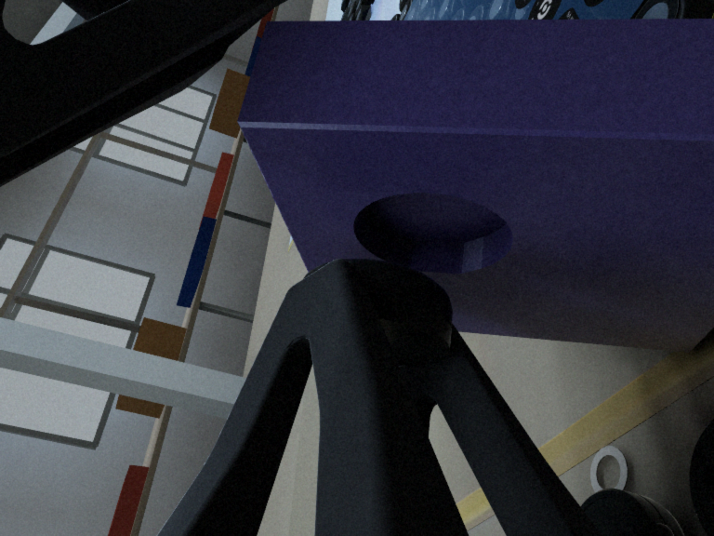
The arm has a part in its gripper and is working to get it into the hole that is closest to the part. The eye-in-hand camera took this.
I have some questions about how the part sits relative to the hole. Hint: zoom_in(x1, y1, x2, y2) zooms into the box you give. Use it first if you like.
zoom_in(200, 80, 570, 450)
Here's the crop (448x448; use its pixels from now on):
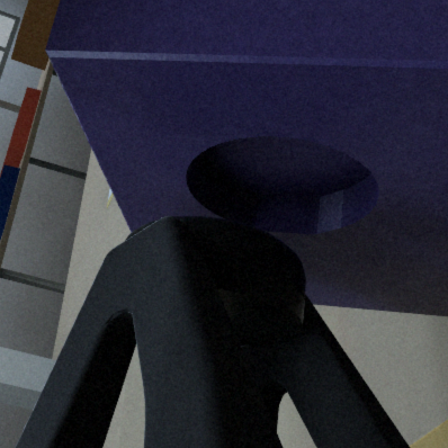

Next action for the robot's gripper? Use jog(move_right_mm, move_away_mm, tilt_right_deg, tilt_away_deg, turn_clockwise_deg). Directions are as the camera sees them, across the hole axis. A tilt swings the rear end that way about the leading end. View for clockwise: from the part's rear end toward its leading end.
jog(9.2, -2.5, 0, -1, 0)
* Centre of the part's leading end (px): (215, 245)
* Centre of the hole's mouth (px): (280, 191)
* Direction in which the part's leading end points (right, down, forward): [0.16, -0.89, 0.42]
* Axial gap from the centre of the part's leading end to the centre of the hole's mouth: 9.9 mm
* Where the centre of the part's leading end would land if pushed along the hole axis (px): (223, 191)
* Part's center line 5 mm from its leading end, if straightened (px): (211, 273)
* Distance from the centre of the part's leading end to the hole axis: 9.5 mm
